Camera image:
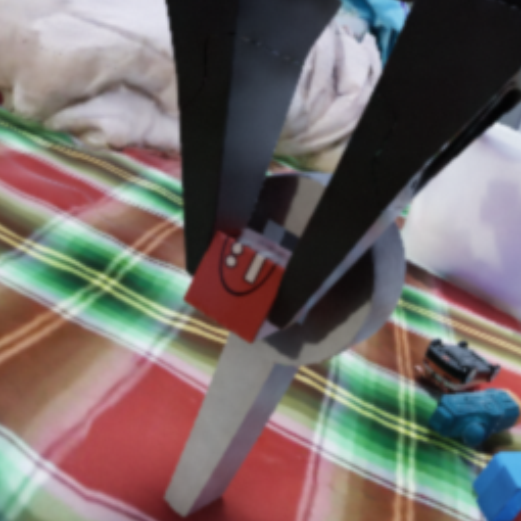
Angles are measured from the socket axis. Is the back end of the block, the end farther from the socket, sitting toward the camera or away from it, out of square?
Toward the camera
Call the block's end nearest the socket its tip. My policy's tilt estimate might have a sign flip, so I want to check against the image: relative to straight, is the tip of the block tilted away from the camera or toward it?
The tip is tilted away from the camera.
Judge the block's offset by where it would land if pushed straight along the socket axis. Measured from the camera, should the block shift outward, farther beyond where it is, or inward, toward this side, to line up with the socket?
Inward
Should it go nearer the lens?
Yes
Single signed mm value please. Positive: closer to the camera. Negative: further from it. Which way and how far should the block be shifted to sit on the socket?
2.9
